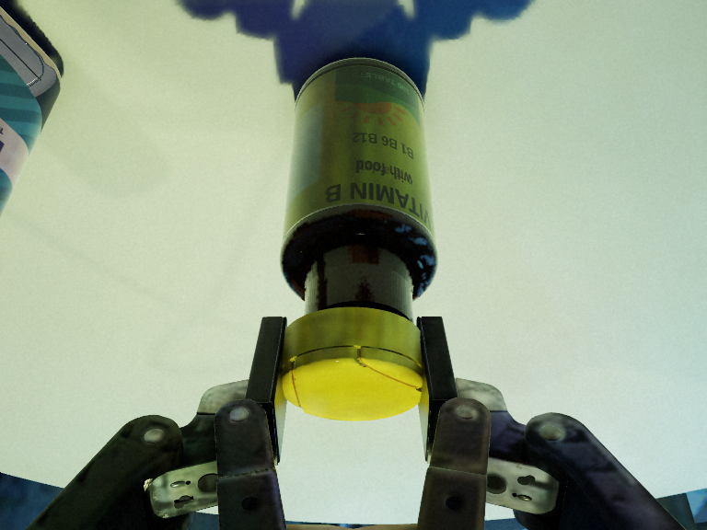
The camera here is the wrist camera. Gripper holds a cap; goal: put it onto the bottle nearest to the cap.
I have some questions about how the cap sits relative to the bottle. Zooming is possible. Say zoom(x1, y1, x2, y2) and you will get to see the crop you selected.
zoom(240, 180, 460, 400)
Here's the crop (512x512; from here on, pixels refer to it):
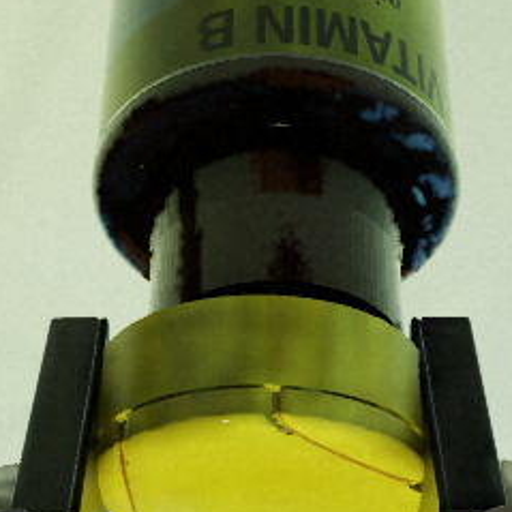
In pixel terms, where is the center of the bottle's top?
(275, 357)
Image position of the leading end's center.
(261, 374)
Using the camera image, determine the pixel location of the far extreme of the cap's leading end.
(261, 440)
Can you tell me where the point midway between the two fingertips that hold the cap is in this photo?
(259, 377)
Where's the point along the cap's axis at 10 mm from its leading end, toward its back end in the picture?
(260, 450)
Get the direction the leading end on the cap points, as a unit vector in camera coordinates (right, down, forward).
[0.01, -0.84, 0.55]
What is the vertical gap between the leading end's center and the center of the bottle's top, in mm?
3.2
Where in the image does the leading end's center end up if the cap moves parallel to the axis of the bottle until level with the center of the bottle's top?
(261, 352)
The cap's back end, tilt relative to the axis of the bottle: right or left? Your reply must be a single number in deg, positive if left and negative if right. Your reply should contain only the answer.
0.0
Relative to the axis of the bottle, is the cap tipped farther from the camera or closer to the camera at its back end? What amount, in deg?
6.4° farther
